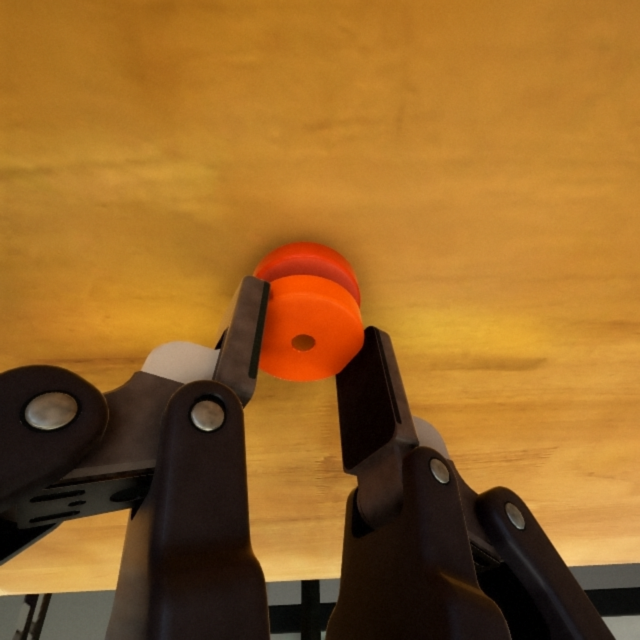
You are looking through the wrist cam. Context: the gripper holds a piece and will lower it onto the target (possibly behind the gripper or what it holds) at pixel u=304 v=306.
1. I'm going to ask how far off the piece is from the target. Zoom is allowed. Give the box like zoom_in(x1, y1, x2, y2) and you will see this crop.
zoom_in(180, 180, 410, 410)
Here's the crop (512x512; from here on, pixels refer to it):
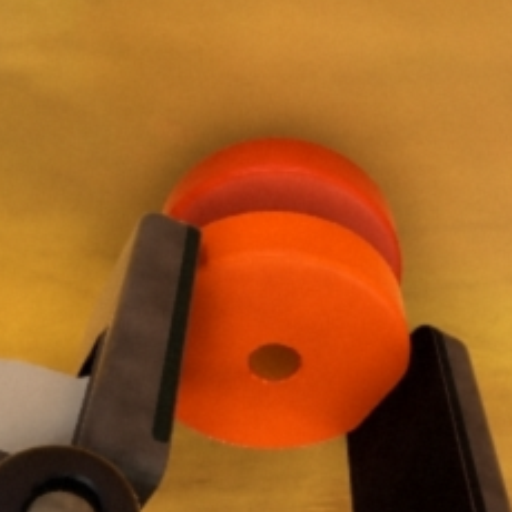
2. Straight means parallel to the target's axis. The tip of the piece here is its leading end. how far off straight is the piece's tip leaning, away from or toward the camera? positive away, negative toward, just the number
-3°
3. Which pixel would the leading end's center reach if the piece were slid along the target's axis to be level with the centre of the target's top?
(274, 298)
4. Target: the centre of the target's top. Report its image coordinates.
(277, 281)
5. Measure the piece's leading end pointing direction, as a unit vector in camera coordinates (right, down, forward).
[-0.03, -0.65, 0.76]
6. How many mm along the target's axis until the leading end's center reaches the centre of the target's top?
4.3 mm
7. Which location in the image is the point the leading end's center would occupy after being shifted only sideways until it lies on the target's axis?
(277, 299)
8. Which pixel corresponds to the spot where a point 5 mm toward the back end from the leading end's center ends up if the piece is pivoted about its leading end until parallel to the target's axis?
(274, 339)
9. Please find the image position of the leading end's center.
(274, 316)
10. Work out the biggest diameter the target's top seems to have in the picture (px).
252 px
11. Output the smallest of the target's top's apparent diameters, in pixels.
208 px
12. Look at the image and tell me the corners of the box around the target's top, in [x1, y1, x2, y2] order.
[150, 165, 402, 374]
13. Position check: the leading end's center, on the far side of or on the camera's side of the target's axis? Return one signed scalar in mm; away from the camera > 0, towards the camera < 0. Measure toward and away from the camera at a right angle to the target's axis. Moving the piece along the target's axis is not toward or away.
3.2
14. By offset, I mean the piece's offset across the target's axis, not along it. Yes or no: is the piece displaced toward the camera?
No
